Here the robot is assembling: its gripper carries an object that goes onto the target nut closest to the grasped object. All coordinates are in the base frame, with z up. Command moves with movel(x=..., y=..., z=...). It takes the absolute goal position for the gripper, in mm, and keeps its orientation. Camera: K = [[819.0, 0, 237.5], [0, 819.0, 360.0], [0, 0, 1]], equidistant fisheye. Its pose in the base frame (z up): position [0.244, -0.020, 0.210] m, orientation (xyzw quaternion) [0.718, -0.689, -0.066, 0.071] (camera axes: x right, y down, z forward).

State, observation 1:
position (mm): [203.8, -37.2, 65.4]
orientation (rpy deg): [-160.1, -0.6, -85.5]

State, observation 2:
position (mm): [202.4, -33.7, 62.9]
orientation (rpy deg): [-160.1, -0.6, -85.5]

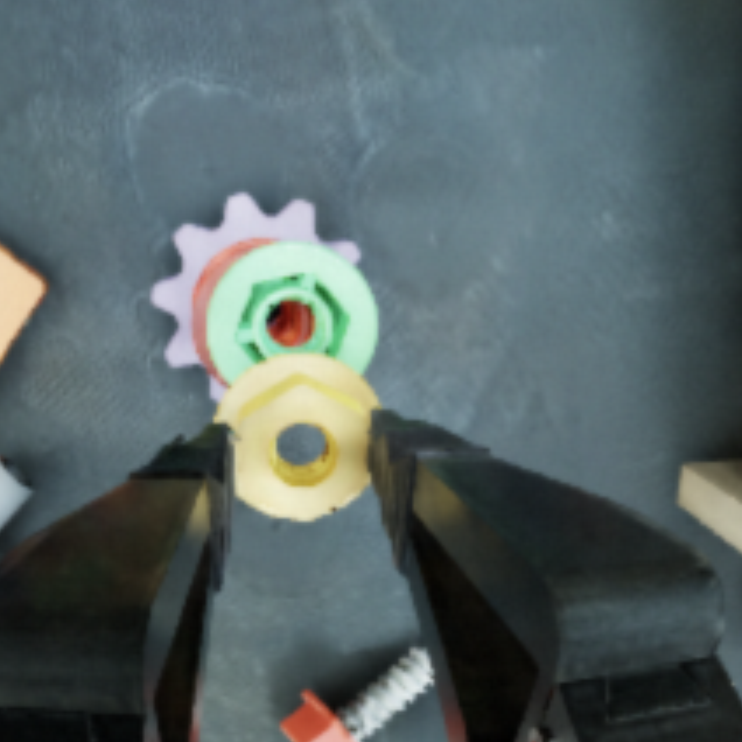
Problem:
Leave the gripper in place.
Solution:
movel(x=202.4, y=-33.7, z=62.9)
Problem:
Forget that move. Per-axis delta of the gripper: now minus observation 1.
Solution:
[-1.4, 3.5, -2.5]
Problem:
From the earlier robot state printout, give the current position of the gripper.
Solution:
[202.4, -33.7, 62.9]
